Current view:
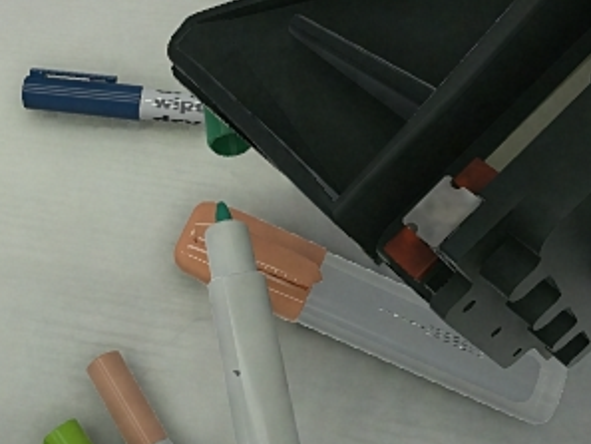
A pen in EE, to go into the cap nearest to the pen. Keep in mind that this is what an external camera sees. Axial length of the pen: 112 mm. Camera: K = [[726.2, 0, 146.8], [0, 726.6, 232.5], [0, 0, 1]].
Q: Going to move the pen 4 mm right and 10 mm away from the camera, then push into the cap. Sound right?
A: Not yet. Swing the pen's back end 4.1° left and 2.3° toward the camera, pivoting on its leading end. Then make that move, and slide it straight in.
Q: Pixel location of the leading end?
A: (220, 201)
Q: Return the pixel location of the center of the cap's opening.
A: (232, 144)
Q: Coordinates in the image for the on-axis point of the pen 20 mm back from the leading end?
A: (237, 289)
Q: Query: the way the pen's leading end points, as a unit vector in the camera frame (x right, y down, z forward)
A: [-0.14, -0.92, 0.37]
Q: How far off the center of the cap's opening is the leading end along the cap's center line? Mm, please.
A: 19 mm
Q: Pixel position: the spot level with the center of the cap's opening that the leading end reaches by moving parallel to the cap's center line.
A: (212, 124)
